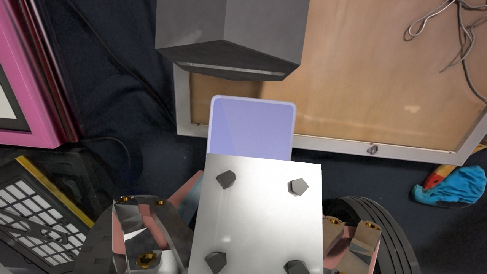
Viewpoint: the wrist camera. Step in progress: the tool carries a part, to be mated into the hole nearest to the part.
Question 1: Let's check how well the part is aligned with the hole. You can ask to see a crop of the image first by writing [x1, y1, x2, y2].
[150, 0, 380, 230]
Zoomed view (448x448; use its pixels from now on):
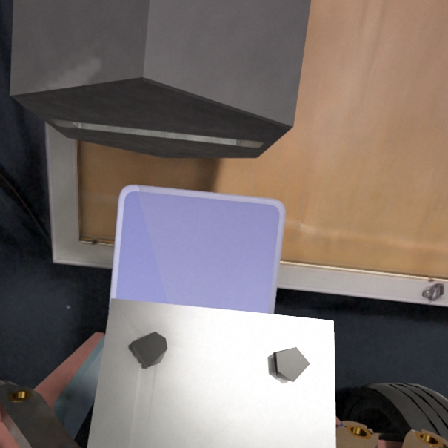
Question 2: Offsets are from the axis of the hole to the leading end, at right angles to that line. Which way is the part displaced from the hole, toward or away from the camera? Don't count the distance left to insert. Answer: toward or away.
toward
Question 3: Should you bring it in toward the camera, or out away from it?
Out away from it
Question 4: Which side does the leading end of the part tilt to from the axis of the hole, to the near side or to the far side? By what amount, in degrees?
far side, 3°
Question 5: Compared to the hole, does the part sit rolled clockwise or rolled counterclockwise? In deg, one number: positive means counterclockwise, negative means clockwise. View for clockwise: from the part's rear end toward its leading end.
+1
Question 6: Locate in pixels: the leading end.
(203, 192)
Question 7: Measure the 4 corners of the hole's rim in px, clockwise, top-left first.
(71, 121), (242, 140), (239, 145), (77, 127)
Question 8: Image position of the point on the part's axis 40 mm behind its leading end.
(193, 283)
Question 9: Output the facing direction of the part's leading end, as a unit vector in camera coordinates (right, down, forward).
[0.10, -0.99, -0.07]
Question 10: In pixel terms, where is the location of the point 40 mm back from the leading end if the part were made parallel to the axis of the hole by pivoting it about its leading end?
(193, 282)
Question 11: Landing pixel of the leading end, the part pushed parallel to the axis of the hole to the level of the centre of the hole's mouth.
(209, 138)
